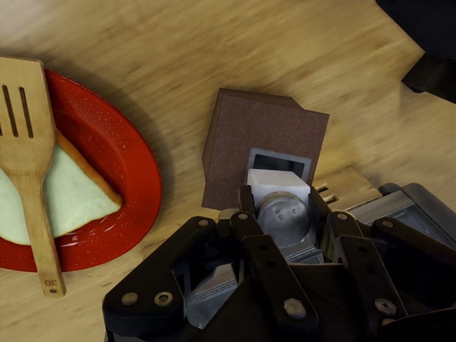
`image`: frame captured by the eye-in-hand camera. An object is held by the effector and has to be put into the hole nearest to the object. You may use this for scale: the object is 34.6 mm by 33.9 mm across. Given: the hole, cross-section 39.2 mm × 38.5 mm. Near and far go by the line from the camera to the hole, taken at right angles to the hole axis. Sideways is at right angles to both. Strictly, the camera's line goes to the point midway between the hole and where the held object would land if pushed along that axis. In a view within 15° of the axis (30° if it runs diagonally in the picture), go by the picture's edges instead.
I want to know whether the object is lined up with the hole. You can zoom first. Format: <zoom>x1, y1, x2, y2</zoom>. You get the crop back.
<zoom>200, 140, 320, 260</zoom>
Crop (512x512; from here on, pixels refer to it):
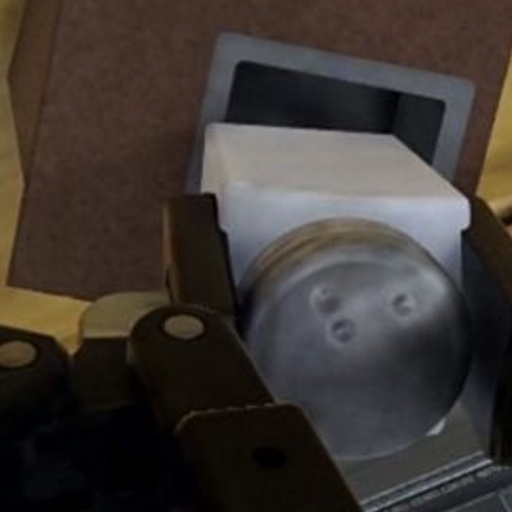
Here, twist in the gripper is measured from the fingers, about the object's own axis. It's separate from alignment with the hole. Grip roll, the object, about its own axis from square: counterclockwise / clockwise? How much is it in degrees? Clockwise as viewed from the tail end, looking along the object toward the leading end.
Clockwise, 2°
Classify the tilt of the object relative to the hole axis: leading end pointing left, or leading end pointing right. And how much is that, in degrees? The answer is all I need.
0°
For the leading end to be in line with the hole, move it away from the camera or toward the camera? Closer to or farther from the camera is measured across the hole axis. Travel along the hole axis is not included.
Toward
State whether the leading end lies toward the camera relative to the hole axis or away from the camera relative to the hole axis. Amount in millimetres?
Away, 3 mm
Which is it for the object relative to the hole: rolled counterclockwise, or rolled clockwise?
Counterclockwise
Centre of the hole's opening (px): (318, 184)
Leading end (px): (292, 222)
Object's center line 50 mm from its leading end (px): (334, 310)
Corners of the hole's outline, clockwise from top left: (237, 58), (447, 100), (396, 306), (192, 266)
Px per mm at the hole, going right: 5.6
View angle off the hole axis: 15°
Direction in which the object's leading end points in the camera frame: [0.03, -0.17, 0.98]
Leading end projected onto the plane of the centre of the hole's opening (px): (291, 219)
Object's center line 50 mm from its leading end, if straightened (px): (337, 310)
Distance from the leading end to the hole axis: 8 mm
